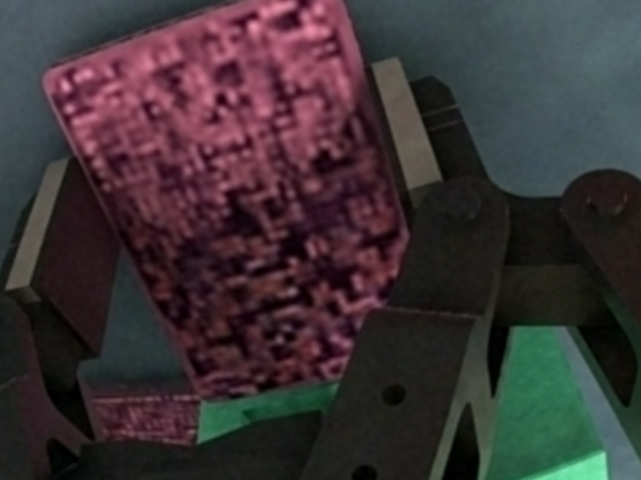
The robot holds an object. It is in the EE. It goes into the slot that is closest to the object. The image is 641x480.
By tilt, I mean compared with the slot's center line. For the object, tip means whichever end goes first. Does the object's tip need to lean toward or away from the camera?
It needs to lean away from the camera.
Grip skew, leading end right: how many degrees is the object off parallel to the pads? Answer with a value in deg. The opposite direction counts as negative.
0.2
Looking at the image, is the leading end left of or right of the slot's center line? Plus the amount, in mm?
4.8 mm left
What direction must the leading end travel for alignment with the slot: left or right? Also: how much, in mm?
4.8 mm right
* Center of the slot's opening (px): (353,392)
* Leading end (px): (320,375)
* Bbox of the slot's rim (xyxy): [240, 340, 475, 437]
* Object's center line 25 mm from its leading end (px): (289,297)
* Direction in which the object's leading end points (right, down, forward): [0.35, 0.88, 0.32]
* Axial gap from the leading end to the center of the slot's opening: 12.5 mm
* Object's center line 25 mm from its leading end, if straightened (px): (279,306)
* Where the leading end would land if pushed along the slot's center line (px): (338,404)
